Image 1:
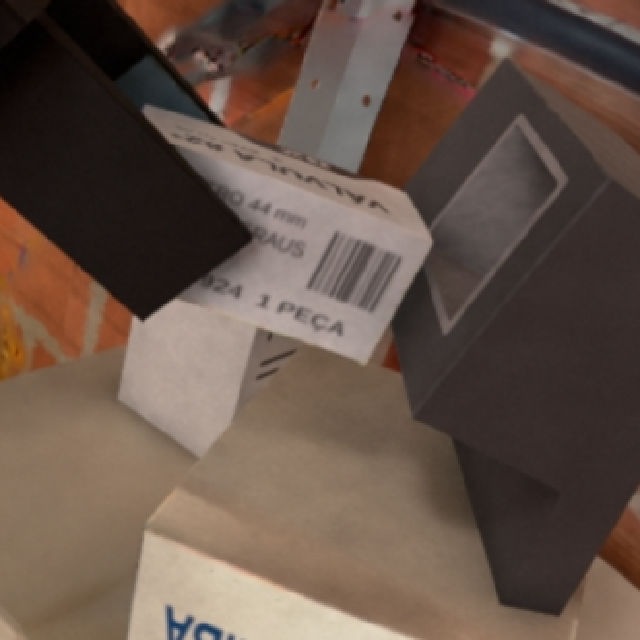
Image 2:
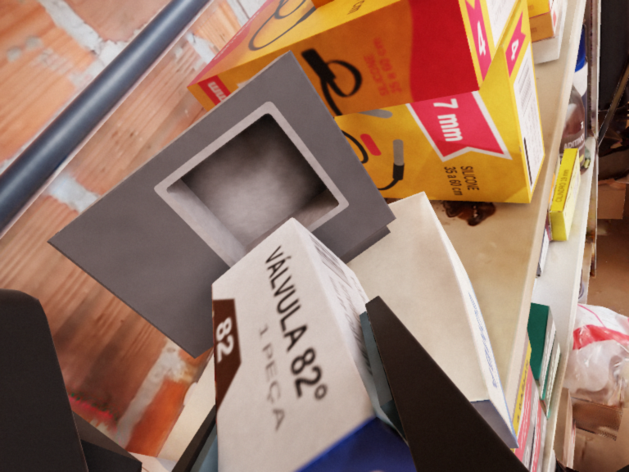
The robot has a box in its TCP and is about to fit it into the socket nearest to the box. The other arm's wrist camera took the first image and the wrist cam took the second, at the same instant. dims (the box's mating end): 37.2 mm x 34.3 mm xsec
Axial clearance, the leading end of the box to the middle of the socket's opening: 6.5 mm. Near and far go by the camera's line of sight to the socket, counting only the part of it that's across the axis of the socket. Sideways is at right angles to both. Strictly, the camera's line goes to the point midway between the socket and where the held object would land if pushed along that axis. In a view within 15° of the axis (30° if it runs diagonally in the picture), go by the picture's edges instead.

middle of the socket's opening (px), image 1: x=484, y=216
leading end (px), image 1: x=387, y=276
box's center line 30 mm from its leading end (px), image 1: x=272, y=231
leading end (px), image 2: x=286, y=277
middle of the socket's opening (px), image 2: x=257, y=197
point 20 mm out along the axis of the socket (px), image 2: x=259, y=219
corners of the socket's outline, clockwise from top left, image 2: x=164, y=189, x=271, y=107, x=339, y=204, x=244, y=272
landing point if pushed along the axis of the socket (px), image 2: x=284, y=268
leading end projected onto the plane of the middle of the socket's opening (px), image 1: x=409, y=287

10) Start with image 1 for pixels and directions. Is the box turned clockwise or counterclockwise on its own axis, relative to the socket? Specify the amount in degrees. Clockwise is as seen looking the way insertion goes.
counterclockwise, 5 degrees

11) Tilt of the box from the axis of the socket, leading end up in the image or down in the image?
up

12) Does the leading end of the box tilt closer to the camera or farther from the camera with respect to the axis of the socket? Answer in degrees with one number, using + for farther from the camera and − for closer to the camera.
-1

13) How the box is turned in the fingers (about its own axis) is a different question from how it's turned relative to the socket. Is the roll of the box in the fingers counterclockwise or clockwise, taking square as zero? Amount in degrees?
counterclockwise, 5 degrees

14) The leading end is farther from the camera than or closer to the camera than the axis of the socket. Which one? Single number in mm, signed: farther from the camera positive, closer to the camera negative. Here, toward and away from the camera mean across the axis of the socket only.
17

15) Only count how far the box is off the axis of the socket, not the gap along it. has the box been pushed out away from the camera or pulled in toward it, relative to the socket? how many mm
pushed out away from the camera, 17 mm

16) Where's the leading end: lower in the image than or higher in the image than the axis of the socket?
lower

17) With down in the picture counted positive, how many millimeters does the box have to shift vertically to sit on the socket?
-23 mm

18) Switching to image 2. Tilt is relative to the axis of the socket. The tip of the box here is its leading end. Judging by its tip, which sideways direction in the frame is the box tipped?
Left

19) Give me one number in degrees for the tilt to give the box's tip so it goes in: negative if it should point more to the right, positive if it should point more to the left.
-3°

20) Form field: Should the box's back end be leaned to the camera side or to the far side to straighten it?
The back end should be leaned 5° to the camera side.

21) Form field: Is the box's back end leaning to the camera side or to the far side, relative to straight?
The back end leans 5° to the far side.
